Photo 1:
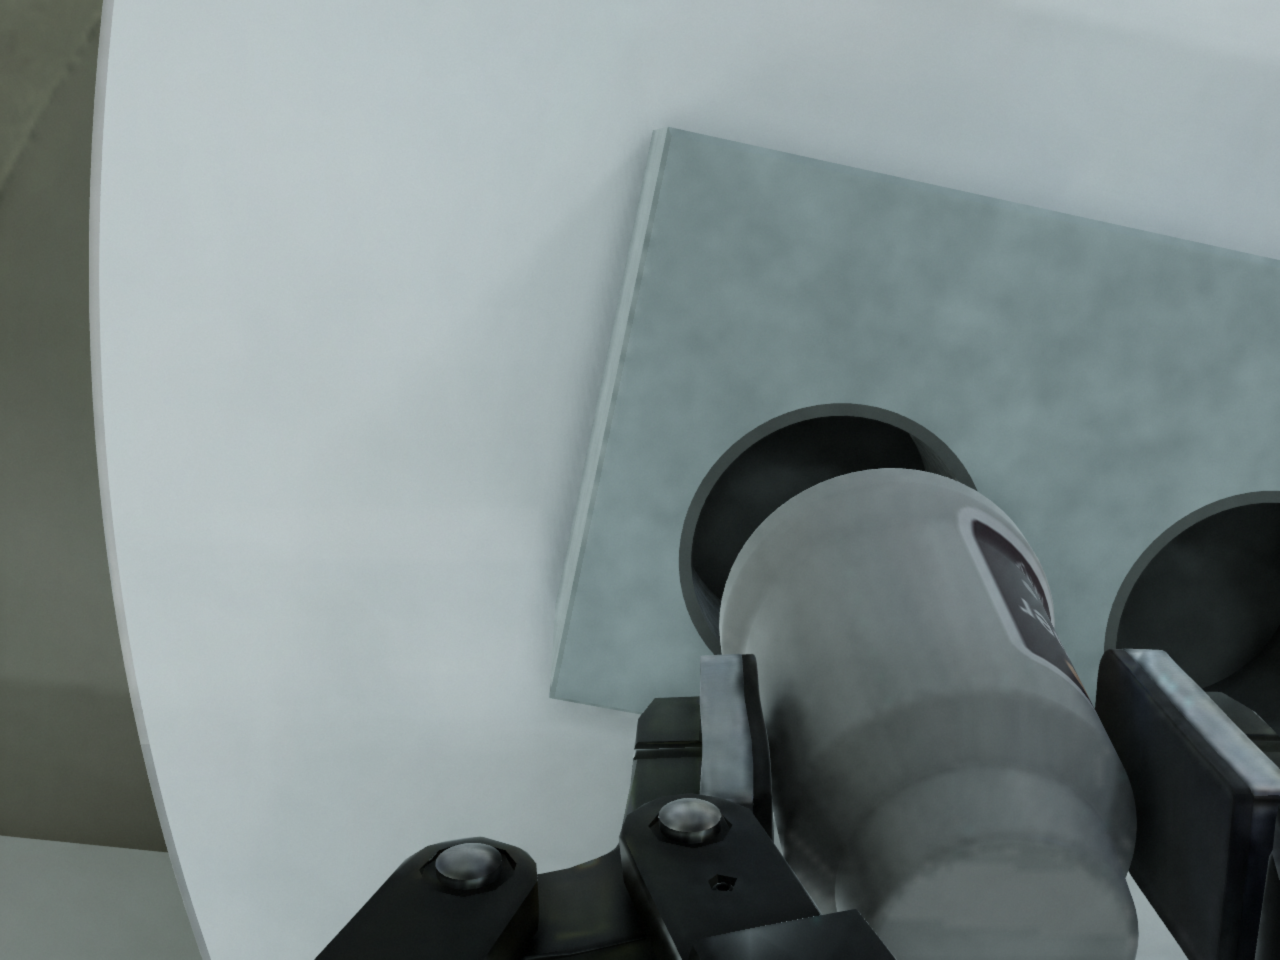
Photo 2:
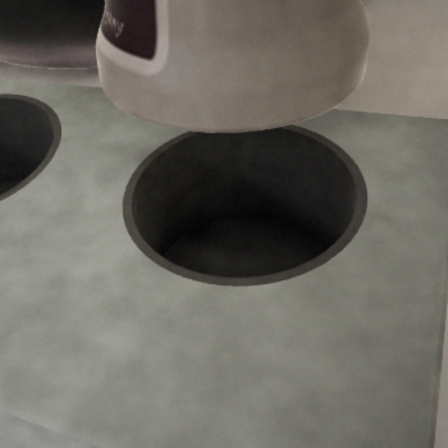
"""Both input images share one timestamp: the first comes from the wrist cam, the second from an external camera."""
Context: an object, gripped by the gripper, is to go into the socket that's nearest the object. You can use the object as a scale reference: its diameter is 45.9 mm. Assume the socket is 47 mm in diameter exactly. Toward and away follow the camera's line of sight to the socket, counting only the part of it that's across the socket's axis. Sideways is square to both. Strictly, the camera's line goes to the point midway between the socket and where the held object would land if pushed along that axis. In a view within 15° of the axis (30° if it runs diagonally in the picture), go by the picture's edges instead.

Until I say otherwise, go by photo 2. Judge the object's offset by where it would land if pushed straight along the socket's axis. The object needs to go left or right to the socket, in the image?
Right

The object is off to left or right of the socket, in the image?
Left

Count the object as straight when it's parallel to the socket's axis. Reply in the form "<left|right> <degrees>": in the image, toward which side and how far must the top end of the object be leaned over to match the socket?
left 4

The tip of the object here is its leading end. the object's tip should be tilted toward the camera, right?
no
